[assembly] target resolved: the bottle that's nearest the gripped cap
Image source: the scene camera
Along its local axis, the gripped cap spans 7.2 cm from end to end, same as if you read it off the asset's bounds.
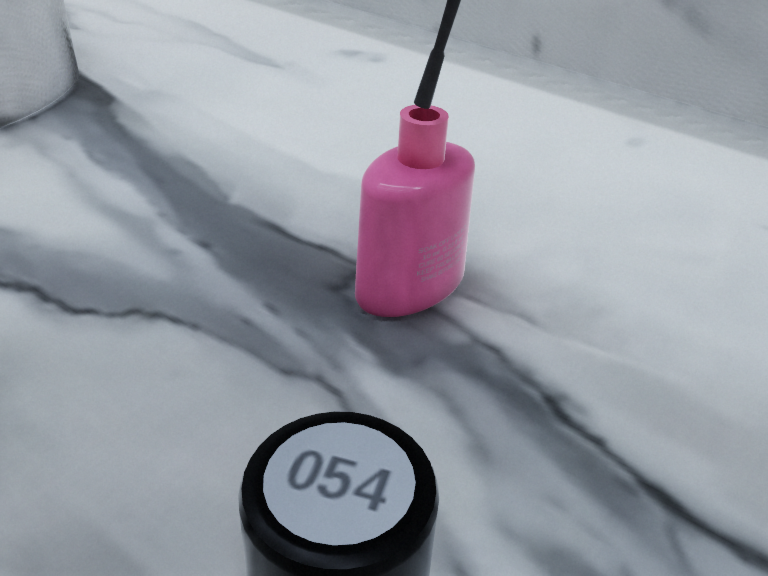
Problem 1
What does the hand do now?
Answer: Swing the gripped cap's tail end 11.9° left, pivoting on its bottom. Move the gripped cap 0.001 m away from the camera. Then slide it straight in.
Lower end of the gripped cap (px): (422, 104)
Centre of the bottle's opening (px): (424, 114)
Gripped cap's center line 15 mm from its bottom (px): (441, 40)
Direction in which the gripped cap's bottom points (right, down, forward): [-0.25, 0.76, 0.60]
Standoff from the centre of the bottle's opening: 0.003 m
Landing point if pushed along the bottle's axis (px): (421, 116)
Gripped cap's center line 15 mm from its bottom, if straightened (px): (427, 37)
